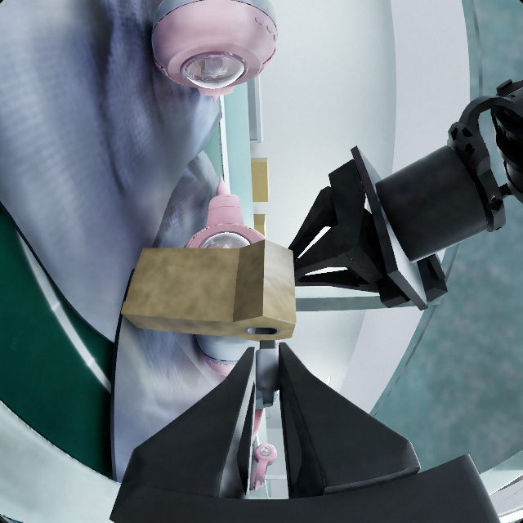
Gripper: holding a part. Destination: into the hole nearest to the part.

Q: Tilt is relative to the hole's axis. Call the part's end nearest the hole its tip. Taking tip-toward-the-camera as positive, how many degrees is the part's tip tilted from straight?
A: -18 degrees
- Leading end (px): (267, 341)
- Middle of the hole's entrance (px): (262, 331)
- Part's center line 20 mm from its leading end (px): (268, 376)
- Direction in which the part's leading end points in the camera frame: [0.01, -0.57, 0.82]
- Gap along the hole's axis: 6 mm
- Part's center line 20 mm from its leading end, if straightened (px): (267, 380)
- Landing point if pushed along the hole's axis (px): (268, 331)
